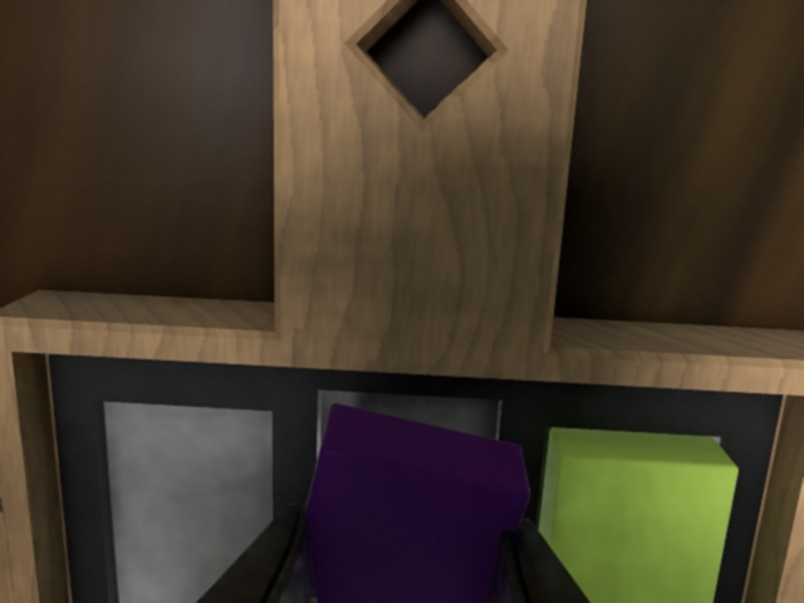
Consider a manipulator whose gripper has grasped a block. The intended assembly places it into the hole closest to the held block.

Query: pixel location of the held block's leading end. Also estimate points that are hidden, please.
[404, 497]
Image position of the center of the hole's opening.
[405, 477]
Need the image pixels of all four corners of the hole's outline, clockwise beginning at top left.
[316, 389], [502, 399], [488, 560], [315, 550]
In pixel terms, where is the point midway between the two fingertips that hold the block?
[399, 551]
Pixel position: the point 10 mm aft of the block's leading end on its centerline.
[401, 547]
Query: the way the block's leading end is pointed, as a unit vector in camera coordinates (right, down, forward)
[0.04, -0.41, 0.91]
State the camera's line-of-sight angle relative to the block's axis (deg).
39
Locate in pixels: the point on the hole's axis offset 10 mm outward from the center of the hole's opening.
[403, 510]
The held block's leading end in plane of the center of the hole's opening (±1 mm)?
No
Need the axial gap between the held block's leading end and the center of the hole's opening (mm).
13.9
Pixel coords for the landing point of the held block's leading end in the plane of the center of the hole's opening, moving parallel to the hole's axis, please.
[407, 452]
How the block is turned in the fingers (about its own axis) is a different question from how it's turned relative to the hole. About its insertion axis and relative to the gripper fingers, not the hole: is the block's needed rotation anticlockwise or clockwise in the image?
anticlockwise
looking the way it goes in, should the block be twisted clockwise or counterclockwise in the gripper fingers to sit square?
counterclockwise
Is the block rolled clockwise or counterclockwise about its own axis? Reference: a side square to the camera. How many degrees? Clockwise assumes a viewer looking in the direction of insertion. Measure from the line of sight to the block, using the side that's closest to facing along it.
12° clockwise
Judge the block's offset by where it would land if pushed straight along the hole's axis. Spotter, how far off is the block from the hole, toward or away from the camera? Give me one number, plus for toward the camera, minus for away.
+4.6 mm
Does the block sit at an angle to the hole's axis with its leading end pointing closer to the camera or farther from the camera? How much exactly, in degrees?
8° closer
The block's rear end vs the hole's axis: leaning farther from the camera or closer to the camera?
Farther
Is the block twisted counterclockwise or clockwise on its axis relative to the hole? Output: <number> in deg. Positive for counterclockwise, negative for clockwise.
-12
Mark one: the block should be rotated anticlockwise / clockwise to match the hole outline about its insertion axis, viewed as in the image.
anticlockwise
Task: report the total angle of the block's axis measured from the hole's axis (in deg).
8
